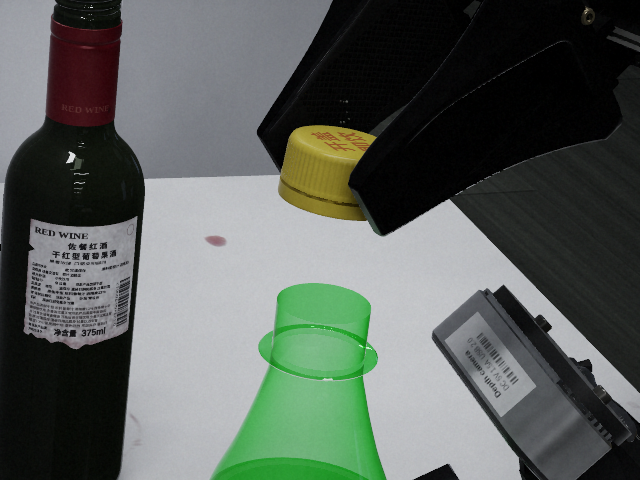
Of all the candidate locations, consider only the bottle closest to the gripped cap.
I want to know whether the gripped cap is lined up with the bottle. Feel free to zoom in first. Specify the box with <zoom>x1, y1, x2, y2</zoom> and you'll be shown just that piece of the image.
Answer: <zoom>180, 70, 500, 390</zoom>
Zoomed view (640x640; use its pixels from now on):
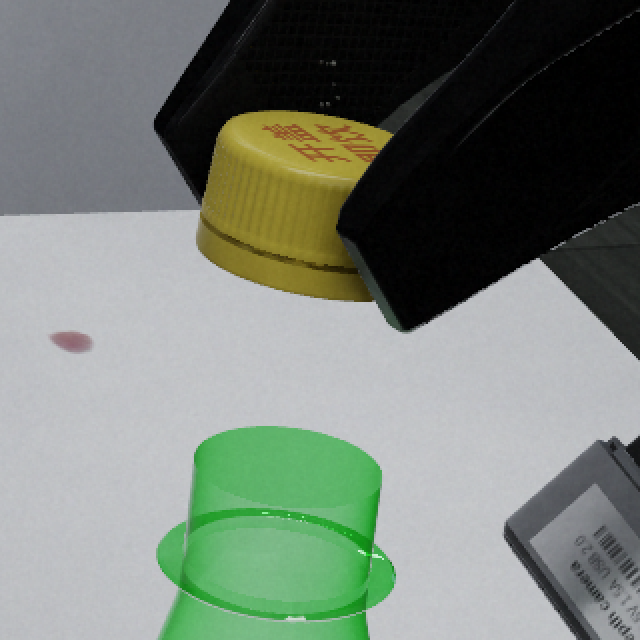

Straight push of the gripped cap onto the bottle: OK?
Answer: Not yet. Tilt the gripped cap's rear end 4° to the left and 4° toward the viewer, pivoting on its bottom. Shift the gripped cap 1 mm to the right. Then guide it straight on.
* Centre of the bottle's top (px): (288, 466)
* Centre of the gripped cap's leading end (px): (307, 261)
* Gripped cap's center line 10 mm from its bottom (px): (321, 191)
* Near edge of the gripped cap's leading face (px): (303, 296)
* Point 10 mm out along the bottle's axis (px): (296, 399)
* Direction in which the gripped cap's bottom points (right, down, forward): [-0.18, 0.93, 0.32]
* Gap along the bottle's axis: 30 mm
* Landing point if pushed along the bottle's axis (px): (283, 464)
